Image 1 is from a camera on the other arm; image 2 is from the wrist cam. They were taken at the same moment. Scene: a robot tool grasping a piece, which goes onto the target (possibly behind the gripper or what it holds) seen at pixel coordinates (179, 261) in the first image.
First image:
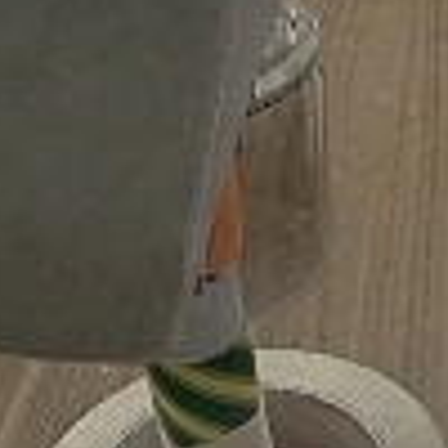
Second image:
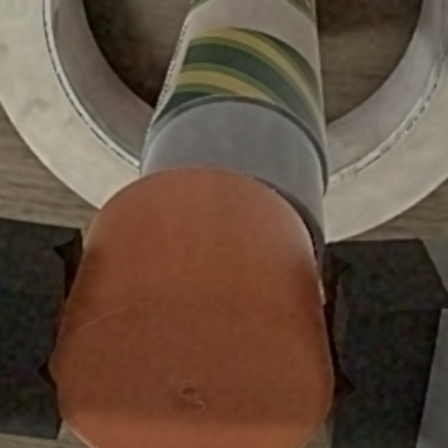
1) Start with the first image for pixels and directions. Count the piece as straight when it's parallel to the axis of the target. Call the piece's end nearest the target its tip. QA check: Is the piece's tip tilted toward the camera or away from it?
The tip is tilted 5° away from the camera.
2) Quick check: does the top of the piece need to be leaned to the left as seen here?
Yes.
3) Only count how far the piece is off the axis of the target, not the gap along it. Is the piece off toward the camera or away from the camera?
away from the camera
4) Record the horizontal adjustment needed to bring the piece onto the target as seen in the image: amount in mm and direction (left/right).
1.4 mm left
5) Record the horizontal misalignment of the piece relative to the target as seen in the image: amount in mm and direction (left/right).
1.4 mm right
